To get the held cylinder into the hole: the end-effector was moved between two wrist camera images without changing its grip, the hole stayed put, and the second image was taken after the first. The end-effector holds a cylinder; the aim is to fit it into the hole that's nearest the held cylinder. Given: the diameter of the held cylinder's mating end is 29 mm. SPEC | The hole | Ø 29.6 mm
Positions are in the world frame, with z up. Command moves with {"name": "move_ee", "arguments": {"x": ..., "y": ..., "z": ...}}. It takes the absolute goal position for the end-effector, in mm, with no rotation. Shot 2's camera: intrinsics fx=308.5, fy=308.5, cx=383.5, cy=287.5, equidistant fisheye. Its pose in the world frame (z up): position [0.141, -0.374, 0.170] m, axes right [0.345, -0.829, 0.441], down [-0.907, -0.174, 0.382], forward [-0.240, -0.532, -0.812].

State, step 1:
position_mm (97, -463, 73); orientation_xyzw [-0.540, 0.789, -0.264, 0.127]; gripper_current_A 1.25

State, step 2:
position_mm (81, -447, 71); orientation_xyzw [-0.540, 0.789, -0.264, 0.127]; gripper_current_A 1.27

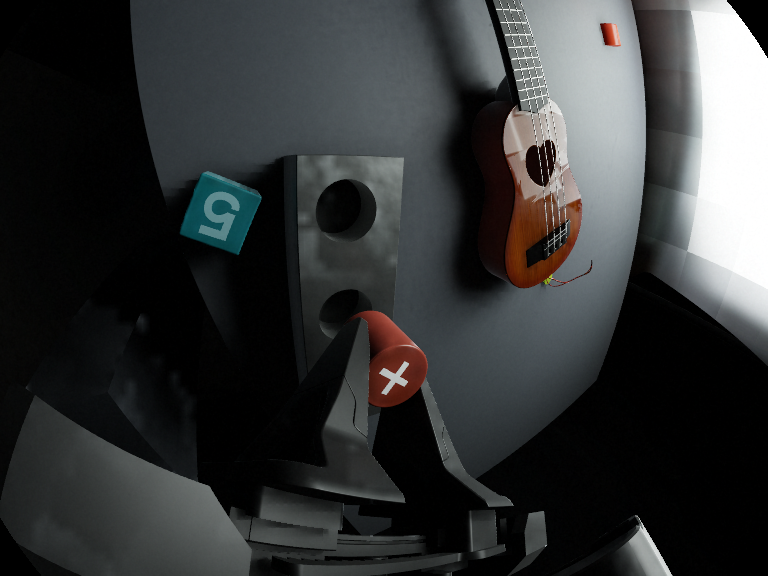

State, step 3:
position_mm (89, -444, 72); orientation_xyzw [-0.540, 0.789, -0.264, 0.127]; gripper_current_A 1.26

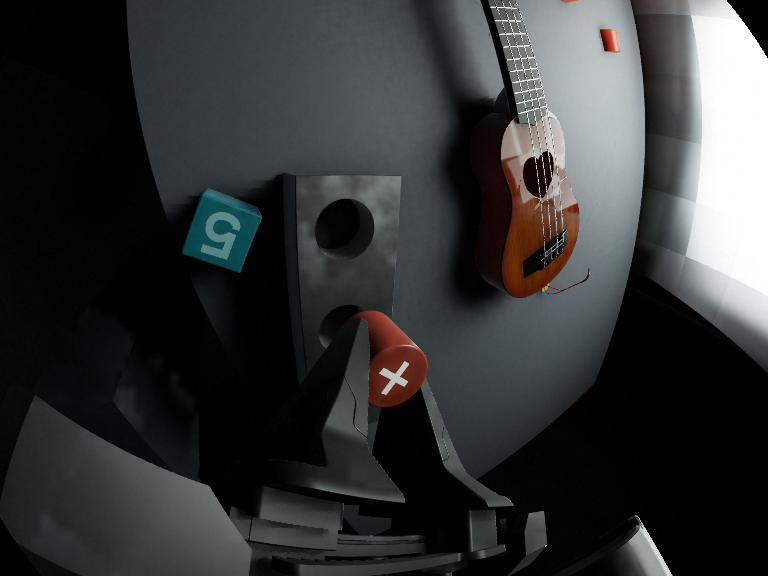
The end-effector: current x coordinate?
89
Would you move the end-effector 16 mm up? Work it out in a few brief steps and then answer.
Now at (89, -444, 72)
Move by (0, 0, 16)
x: 89 + 0 = 89
y: -444 + 0 = -444
z: 72 + 16 = 88
Final answer: {"name": "move_ee", "arguments": {"x": 89, "y": -444, "z": 88}}
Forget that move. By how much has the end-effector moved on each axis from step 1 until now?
(-8, 19, -1)
